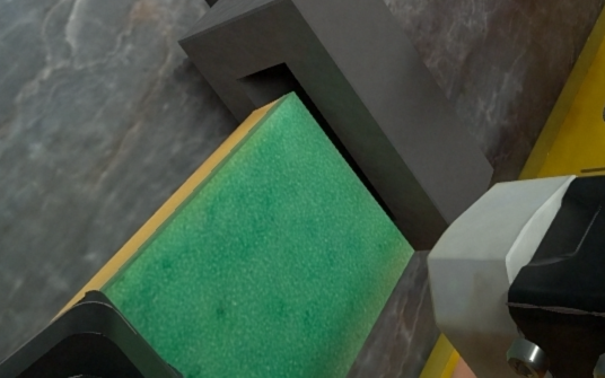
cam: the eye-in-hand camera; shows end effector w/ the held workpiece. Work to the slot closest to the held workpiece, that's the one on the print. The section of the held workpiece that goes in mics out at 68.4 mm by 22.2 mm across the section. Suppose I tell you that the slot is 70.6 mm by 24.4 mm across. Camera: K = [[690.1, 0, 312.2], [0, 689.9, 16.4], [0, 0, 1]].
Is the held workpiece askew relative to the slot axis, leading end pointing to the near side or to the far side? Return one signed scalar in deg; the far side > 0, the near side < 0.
0
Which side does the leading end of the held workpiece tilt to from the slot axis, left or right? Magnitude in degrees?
5 degrees right
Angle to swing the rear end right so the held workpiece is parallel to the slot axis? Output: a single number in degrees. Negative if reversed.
5
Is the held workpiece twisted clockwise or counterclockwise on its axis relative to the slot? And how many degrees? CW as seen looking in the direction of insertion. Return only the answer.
7 degrees counterclockwise
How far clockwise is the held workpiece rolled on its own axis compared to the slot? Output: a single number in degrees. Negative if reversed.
-7
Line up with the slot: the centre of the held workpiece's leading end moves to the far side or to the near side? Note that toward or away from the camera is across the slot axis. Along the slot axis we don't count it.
near side
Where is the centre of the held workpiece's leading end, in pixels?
(334, 178)
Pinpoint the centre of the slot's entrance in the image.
(317, 150)
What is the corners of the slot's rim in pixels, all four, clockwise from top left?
(234, 78), (284, 62), (398, 220), (346, 226)
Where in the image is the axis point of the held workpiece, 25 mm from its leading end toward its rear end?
(295, 231)
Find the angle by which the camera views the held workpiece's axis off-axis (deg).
54
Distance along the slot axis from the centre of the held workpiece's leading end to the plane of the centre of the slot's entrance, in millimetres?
5 mm
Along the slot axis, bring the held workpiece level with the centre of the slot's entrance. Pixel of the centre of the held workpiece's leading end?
(339, 168)
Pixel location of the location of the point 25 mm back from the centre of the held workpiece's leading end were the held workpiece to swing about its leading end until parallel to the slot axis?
(301, 235)
